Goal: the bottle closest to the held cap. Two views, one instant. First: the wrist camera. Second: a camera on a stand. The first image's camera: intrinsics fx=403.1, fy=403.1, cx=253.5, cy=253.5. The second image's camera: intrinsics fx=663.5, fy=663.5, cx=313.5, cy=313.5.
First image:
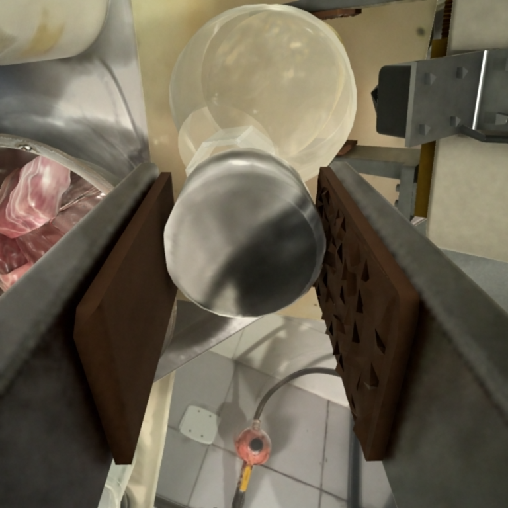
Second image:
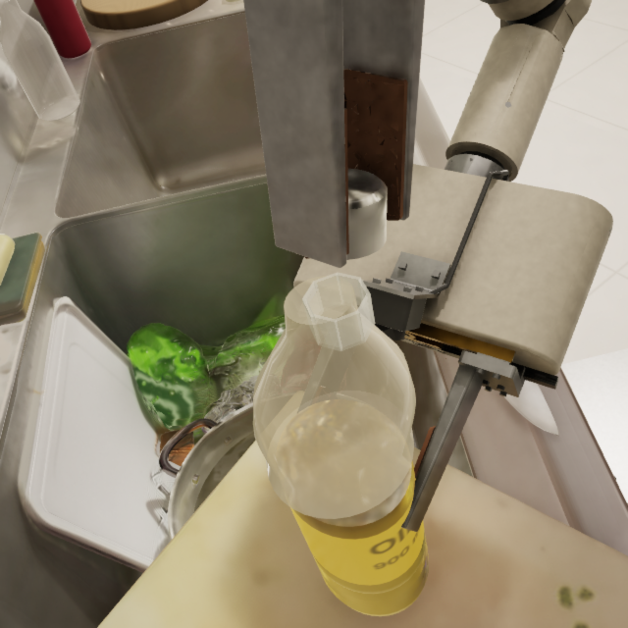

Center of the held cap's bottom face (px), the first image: (244, 215)
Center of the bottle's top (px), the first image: (228, 183)
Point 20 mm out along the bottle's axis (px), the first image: (204, 211)
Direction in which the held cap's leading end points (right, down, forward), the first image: [-0.02, -0.47, 0.88]
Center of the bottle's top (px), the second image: (336, 296)
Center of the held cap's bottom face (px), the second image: (342, 238)
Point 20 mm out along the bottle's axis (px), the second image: (327, 254)
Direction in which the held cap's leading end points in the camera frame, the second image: [0.04, 0.82, 0.58]
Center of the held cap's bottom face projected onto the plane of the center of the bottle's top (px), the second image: (350, 279)
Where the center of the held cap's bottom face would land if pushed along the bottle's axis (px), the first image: (262, 185)
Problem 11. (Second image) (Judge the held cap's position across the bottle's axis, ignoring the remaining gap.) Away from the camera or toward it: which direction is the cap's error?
Away from the camera.
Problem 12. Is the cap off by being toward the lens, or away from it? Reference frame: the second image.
Away from the lens, 7.1 mm.
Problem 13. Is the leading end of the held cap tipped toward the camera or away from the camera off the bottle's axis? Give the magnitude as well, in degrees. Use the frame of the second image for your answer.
11 deg toward
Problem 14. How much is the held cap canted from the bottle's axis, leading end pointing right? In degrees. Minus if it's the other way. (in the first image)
-14
